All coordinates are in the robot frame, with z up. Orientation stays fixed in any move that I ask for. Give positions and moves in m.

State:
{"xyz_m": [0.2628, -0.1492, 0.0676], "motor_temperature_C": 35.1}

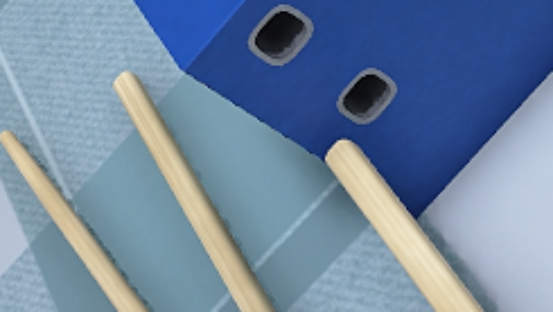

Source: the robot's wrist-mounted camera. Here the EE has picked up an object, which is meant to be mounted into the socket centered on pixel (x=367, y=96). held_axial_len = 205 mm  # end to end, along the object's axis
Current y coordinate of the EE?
-0.1492 m
